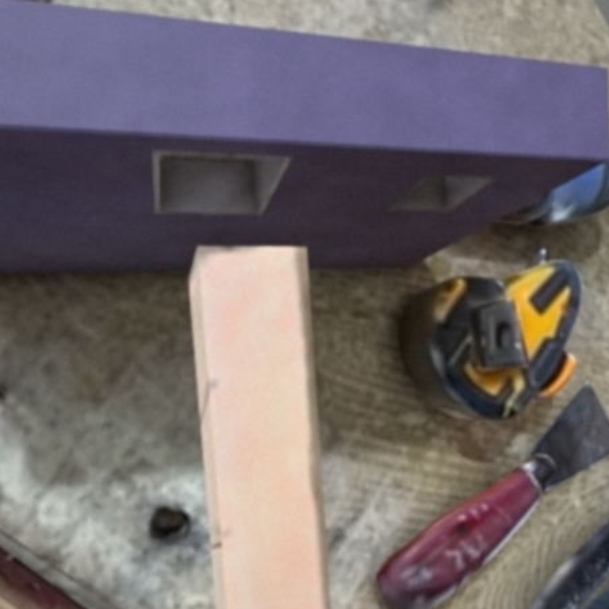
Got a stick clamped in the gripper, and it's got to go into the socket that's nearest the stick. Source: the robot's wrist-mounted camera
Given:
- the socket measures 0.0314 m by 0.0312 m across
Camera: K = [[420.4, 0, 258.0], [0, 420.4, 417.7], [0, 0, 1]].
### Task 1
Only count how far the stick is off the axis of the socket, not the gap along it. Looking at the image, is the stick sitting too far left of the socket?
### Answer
No
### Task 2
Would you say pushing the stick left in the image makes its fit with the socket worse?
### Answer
No
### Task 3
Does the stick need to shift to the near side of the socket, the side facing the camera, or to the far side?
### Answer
far
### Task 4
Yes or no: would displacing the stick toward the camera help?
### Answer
No
